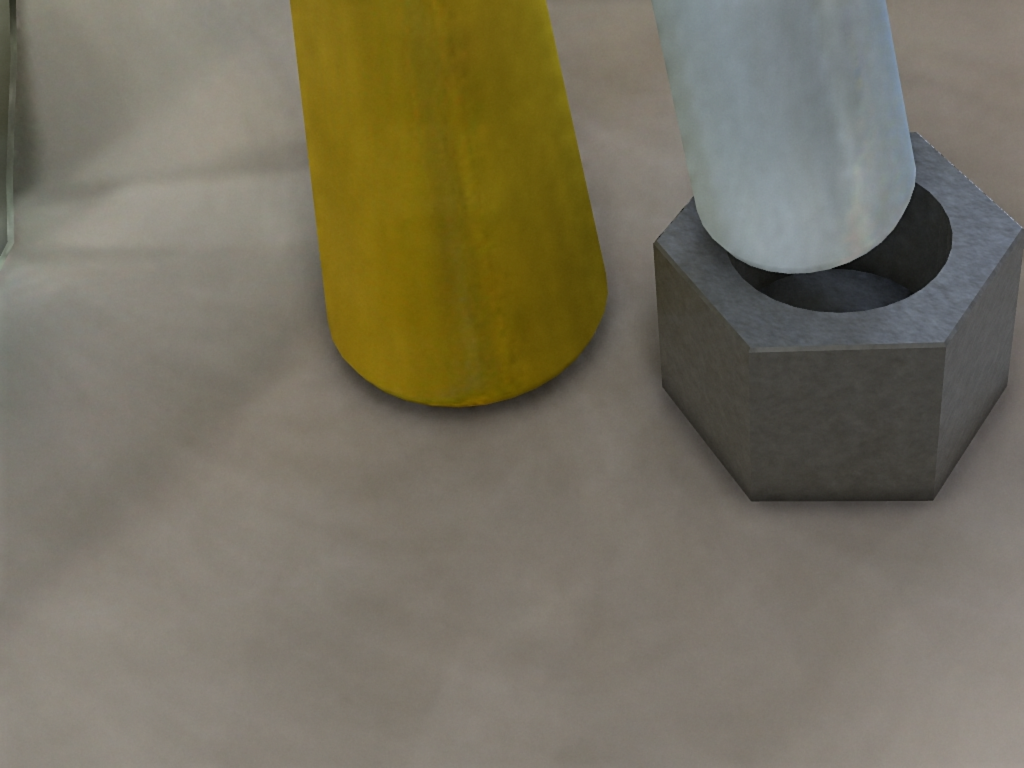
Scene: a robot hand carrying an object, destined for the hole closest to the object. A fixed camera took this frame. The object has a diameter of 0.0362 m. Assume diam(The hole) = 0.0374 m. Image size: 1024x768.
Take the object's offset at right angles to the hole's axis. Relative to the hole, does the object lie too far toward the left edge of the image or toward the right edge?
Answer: It lies too far toward the left edge.
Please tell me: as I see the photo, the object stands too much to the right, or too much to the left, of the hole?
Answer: Too much to the left
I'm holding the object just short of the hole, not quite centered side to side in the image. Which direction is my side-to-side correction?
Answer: Rightward.
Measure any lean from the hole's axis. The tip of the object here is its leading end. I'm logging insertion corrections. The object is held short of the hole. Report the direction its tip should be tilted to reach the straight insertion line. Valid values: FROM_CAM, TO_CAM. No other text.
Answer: TO_CAM
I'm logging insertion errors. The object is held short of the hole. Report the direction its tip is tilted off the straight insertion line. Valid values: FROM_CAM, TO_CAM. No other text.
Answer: FROM_CAM
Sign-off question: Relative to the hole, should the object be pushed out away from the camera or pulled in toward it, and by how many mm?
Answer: In toward the camera, 3.3 mm
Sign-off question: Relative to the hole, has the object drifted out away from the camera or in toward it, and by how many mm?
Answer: Out away from the camera, 3.3 mm
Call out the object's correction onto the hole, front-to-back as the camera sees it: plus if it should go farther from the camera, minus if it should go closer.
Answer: -3.3 mm
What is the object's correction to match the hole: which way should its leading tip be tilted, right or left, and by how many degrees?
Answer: Left, 8 degrees
